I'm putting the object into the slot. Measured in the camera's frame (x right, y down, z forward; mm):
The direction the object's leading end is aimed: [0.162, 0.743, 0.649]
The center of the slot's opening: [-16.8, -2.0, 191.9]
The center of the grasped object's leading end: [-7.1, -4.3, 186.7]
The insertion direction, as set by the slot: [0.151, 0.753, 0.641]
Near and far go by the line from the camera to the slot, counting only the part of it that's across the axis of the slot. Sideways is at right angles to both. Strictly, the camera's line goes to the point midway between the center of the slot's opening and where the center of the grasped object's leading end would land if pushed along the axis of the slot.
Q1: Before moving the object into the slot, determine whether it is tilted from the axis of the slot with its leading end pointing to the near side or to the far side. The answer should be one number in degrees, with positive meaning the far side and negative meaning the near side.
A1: 0.6
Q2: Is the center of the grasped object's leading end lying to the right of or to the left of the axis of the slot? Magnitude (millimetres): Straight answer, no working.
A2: Right, 9.6 mm
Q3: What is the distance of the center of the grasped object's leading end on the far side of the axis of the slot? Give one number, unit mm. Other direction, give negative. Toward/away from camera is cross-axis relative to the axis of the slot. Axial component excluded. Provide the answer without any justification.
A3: -4.4
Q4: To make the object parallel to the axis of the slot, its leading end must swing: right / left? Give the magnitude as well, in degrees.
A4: Left, 0.7°
